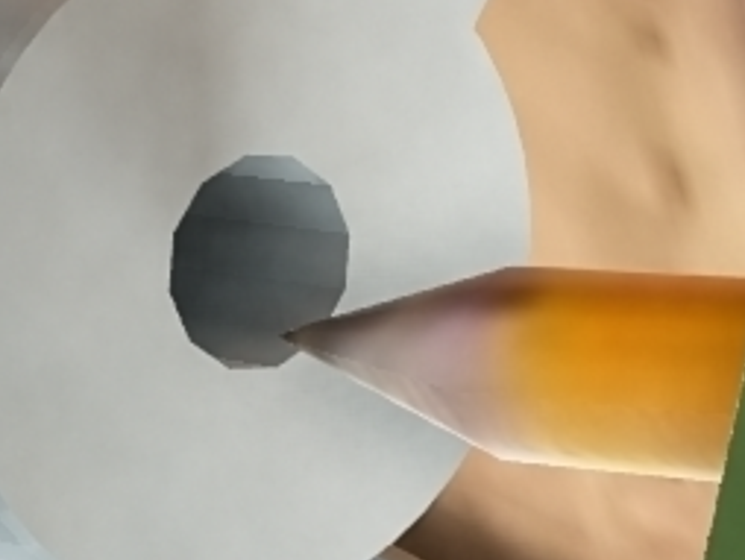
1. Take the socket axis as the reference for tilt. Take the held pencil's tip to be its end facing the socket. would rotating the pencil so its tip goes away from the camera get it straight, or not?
yes

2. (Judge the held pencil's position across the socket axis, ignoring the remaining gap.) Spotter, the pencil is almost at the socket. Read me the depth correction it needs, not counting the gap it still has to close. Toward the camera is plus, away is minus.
-1.8 mm

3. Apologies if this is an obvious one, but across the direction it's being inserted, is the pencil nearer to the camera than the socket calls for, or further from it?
nearer

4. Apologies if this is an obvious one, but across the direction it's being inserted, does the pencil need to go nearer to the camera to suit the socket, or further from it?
further

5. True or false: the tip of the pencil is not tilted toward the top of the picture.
True

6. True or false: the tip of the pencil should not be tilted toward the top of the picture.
False

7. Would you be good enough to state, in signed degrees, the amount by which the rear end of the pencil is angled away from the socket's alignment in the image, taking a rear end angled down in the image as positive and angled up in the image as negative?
-3°

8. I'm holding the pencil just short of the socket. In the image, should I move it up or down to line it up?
up

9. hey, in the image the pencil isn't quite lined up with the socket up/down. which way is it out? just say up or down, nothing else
down
